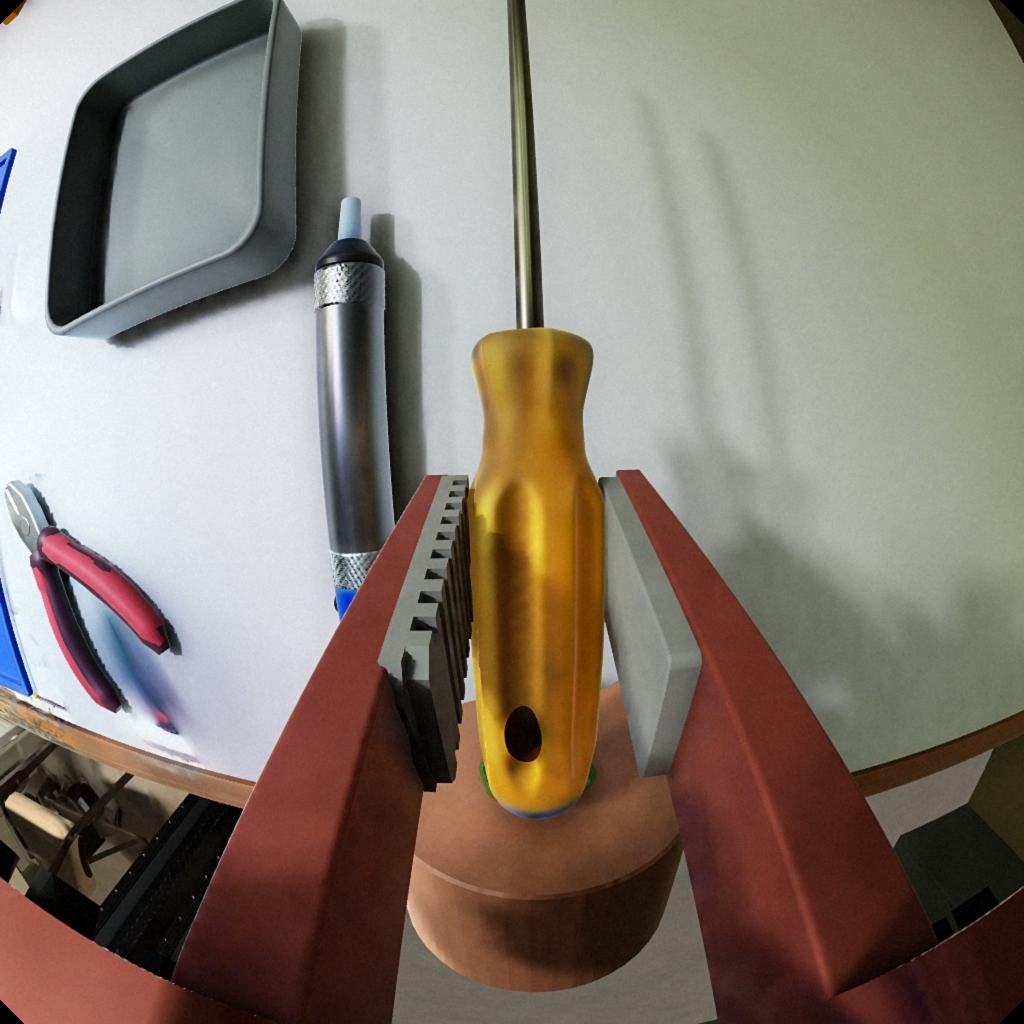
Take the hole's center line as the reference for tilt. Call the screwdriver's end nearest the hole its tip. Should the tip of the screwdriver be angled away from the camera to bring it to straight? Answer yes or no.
yes

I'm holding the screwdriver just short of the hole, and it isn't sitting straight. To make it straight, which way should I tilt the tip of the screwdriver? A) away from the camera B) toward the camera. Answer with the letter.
A

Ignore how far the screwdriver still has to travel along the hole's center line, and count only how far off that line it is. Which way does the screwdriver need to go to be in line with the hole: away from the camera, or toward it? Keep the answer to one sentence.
It needs to go away from the camera.

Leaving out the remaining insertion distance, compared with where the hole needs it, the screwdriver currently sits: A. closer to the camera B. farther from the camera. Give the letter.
A

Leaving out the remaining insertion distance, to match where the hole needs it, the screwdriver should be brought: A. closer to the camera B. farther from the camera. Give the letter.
B
